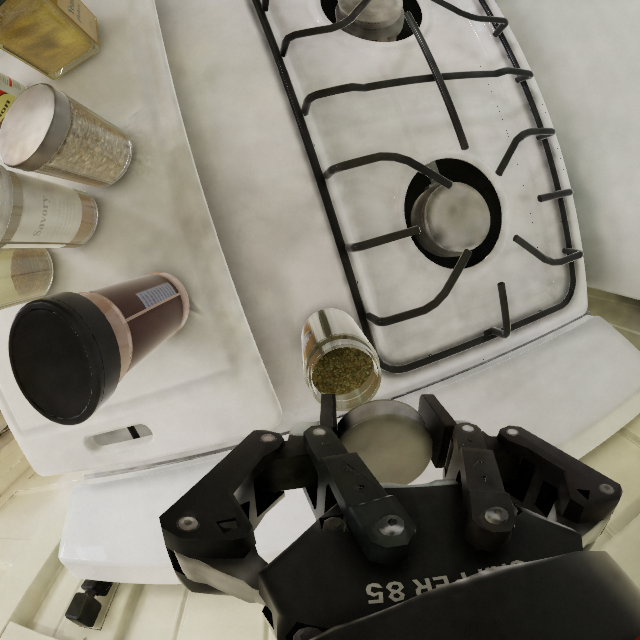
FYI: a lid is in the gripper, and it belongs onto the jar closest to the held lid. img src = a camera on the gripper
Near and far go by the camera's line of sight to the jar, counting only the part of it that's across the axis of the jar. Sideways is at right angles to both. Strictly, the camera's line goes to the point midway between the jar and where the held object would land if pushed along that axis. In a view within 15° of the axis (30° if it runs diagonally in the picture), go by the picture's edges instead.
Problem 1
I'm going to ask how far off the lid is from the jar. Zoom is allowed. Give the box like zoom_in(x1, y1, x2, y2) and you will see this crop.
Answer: zoom_in(260, 270, 490, 500)
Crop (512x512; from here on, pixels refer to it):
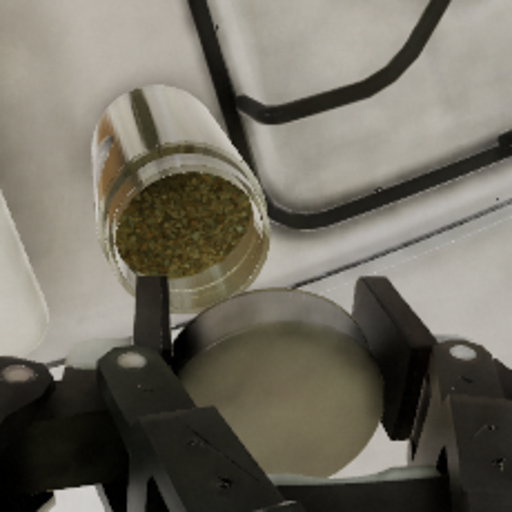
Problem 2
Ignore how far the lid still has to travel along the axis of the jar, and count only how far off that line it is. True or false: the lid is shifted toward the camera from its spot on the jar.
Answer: False
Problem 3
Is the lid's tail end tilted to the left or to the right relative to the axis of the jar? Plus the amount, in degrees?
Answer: left, 5°
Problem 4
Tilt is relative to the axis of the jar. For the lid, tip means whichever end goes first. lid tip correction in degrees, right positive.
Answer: -5
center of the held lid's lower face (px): [267, 379]
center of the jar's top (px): [190, 243]
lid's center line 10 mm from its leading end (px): [273, 406]
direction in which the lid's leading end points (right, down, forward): [0.03, -0.24, 0.97]
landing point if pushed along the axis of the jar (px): [237, 304]
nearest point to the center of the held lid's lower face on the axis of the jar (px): [212, 311]
